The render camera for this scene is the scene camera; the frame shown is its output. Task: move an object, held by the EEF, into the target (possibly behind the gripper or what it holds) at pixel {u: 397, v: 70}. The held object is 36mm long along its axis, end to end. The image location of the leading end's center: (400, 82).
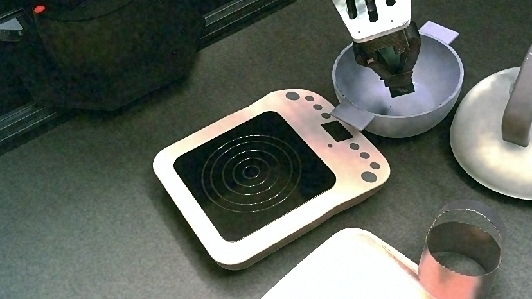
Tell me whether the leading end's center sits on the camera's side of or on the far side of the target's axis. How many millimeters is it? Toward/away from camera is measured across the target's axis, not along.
18.5 mm to the camera's side
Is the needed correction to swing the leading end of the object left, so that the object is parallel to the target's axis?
Yes
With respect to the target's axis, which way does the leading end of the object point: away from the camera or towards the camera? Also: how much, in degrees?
2 degrees away
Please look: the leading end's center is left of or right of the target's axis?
Right
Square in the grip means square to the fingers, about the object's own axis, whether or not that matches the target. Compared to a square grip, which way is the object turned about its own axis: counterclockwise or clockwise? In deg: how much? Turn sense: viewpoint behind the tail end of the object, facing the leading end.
0 degrees
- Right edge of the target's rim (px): (460, 69)
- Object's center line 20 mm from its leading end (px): (396, 66)
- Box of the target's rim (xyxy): [335, 30, 460, 115]
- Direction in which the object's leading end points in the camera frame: [0.31, 0.64, 0.70]
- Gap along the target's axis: 2.7 mm
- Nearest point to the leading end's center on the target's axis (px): (397, 68)
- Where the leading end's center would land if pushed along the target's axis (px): (400, 84)
